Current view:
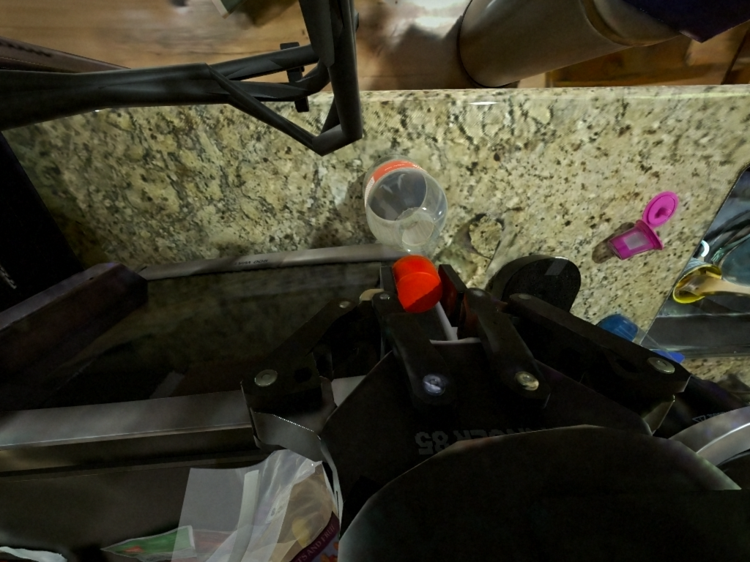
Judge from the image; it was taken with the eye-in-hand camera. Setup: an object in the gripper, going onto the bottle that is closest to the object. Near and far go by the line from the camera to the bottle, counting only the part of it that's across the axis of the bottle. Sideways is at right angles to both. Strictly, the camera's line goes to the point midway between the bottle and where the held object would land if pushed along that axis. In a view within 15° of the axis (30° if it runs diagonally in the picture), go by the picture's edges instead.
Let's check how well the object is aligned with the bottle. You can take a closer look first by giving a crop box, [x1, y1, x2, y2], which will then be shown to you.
[340, 170, 480, 310]
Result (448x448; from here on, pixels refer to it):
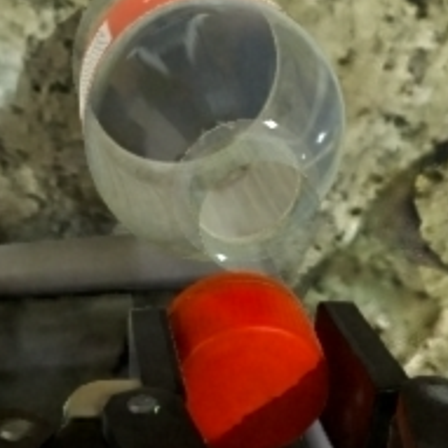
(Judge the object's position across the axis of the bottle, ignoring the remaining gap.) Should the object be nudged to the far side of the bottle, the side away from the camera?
No
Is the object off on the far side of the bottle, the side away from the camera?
Yes
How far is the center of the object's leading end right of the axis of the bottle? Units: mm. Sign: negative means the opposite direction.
-14.3
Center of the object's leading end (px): [232, 339]
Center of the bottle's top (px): [246, 195]
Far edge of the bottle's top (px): [271, 257]
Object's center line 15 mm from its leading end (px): [246, 381]
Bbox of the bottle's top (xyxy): [172, 121, 321, 262]
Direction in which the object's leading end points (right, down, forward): [-0.04, -0.52, 0.86]
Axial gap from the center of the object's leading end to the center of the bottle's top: 34.6 mm
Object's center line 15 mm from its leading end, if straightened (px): [246, 378]
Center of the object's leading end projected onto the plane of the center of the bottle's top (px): [208, 269]
